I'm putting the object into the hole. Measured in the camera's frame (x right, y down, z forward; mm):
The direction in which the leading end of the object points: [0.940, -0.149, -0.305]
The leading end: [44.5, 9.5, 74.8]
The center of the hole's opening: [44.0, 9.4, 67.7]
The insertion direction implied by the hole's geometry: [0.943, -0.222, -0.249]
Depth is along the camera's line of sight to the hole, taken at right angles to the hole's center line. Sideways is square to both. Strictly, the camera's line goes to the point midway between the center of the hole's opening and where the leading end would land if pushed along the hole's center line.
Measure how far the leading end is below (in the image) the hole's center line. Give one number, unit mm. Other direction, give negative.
-1
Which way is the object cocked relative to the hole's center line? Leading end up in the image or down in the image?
down
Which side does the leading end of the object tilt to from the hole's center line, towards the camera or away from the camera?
towards
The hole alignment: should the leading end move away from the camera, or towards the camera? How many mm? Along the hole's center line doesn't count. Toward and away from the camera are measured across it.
7 mm towards
